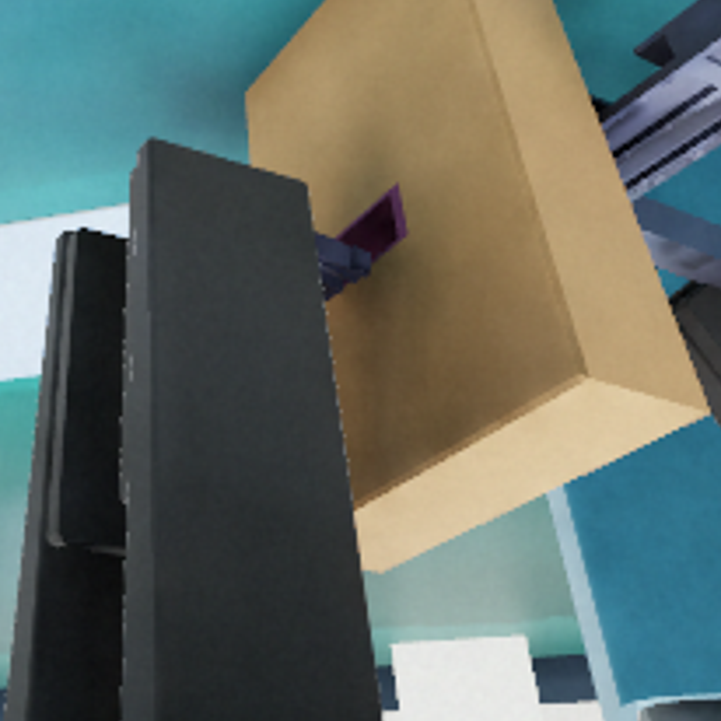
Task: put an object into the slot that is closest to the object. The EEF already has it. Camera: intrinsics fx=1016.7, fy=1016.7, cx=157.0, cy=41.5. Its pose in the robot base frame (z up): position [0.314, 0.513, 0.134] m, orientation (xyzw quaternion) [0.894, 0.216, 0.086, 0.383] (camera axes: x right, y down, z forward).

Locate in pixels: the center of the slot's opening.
[348, 254]
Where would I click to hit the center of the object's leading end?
[332, 287]
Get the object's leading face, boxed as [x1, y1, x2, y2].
[296, 252, 371, 319]
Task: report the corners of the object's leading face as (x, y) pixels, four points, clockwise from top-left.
[297, 299], [371, 252], [370, 274], [296, 319]
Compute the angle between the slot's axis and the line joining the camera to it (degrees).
58
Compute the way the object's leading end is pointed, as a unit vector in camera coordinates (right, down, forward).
[0.87, 0.42, 0.25]
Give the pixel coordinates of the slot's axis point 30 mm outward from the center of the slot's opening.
[168, 199]
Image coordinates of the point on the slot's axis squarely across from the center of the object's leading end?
[334, 249]
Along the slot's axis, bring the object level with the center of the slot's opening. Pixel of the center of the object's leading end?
[346, 291]
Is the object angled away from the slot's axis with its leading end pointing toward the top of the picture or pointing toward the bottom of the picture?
down
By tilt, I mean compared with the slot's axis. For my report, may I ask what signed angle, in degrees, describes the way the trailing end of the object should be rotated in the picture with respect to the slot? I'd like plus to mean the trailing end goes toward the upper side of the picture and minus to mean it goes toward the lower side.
-6°
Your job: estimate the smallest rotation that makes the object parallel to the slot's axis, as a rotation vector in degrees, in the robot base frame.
[0, 7, 1]
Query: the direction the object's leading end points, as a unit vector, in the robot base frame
[0.99, -0.02, 0.12]
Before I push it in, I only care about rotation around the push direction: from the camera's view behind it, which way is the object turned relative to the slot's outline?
Clockwise
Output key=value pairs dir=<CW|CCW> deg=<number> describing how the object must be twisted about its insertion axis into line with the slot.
dir=CCW deg=7
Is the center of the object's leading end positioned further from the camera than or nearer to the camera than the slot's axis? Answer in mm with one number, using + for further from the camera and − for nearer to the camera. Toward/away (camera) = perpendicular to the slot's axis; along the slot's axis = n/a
-2
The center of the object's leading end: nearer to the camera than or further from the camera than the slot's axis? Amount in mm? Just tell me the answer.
2 mm nearer
